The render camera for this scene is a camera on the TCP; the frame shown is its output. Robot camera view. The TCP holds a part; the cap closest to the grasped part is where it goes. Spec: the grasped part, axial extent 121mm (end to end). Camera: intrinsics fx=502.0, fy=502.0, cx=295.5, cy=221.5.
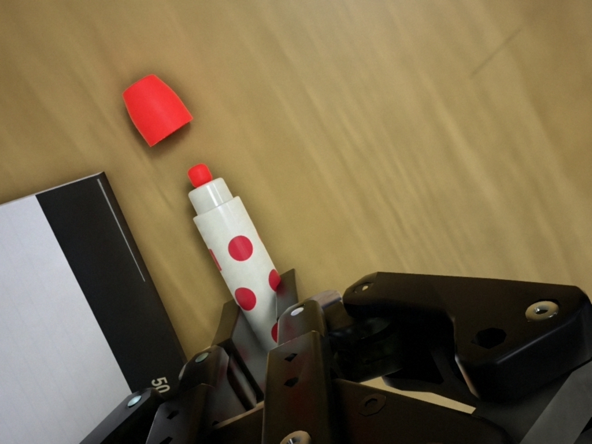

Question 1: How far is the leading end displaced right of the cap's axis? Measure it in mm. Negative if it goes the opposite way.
-0.2
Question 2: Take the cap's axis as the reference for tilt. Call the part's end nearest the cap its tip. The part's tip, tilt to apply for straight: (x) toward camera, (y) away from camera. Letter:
x
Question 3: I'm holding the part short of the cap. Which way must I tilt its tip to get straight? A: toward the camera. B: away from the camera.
A
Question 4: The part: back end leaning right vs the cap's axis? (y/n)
no
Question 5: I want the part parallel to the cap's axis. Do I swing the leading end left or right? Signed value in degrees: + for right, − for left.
-8
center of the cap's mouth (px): (171, 132)
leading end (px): (194, 166)
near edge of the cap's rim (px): (171, 132)
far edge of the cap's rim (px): (172, 132)
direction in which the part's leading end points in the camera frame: [-0.44, -0.89, -0.08]
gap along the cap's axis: 13.0 mm
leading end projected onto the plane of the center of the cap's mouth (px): (171, 132)
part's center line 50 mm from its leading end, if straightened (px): (277, 283)
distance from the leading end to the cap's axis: 8.5 mm
